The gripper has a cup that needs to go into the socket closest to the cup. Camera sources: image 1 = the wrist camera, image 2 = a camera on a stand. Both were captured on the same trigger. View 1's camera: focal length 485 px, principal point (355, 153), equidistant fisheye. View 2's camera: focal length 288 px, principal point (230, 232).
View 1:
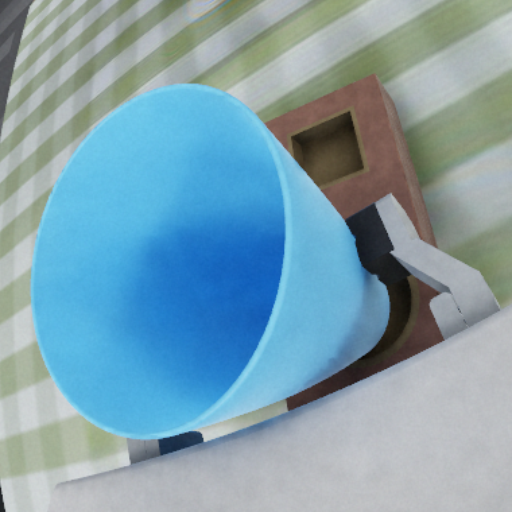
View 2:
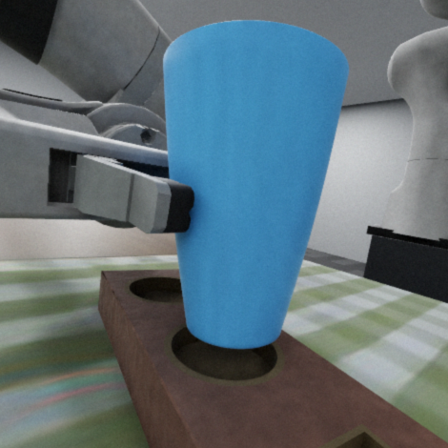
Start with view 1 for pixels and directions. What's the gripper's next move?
Swing the cup's rear end 3° toward the top of the picture and 4° further from the camera, pivoting on its leading end. Move the cup 5 mm toward the top of the picture and 3 mm nearer to the camera. Then slide it straight in.
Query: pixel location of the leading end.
(338, 309)
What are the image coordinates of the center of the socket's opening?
(355, 302)
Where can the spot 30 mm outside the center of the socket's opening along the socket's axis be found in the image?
(321, 288)
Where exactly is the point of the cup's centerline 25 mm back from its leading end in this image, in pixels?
(311, 302)
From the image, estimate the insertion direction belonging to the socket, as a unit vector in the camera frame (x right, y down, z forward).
[0.39, 0.43, 0.81]
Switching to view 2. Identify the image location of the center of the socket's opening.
(224, 346)
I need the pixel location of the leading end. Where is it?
(233, 328)
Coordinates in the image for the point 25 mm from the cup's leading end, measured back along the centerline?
(237, 274)
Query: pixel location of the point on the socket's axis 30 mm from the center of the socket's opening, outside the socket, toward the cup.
(234, 281)
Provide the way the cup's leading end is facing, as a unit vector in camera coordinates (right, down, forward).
[-0.08, 0.99, 0.08]
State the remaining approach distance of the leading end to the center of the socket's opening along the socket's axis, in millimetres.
7 mm
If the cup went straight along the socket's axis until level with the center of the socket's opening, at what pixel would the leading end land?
(231, 341)
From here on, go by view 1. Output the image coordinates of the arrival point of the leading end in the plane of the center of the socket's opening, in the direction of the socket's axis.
(345, 311)
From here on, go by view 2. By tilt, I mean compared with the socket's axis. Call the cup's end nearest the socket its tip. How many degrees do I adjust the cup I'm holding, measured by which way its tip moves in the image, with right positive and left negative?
-4°
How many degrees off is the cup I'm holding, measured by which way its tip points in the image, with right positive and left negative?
4°
